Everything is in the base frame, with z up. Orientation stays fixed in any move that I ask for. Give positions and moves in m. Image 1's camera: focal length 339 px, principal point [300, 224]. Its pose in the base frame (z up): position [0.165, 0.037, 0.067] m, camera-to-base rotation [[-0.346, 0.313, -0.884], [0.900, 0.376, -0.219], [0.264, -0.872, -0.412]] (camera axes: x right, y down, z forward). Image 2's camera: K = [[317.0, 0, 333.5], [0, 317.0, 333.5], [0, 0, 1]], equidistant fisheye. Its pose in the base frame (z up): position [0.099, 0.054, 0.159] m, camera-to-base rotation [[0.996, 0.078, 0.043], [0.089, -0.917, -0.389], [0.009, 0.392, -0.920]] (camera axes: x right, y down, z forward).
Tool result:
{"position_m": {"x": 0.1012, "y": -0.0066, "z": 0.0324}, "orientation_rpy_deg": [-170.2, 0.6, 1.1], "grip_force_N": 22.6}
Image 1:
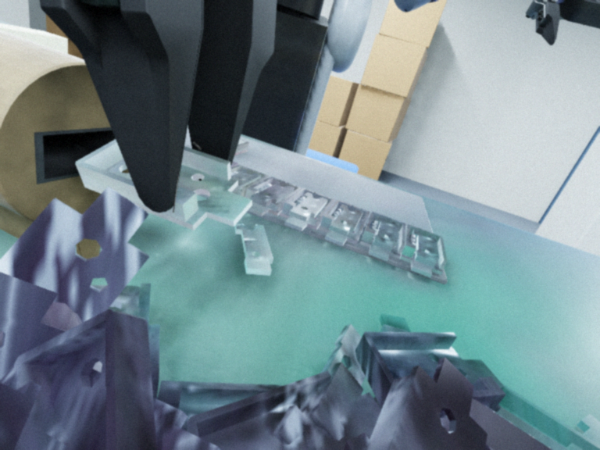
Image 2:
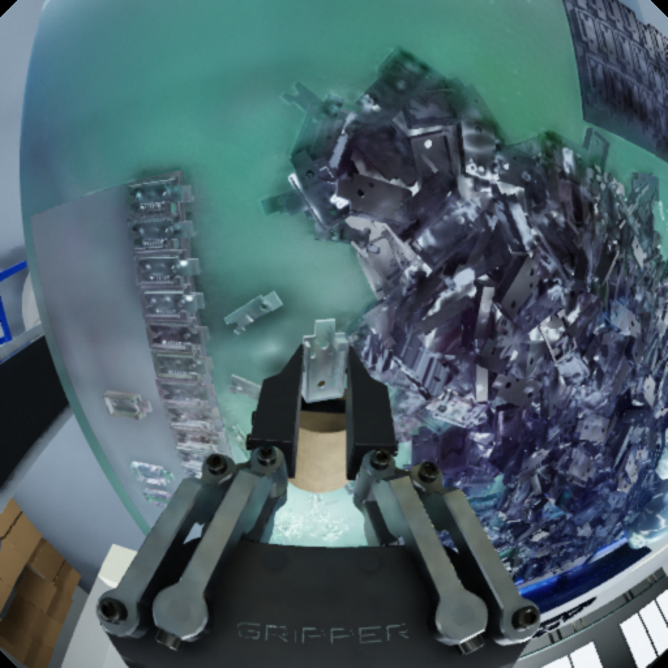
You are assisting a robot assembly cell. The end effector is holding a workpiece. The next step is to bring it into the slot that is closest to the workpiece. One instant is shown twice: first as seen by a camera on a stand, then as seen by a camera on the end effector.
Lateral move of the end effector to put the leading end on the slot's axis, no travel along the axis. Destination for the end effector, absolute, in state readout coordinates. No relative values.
{"x": 0.1017, "y": -0.0066, "z": 0.0315}

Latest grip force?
22.6 N
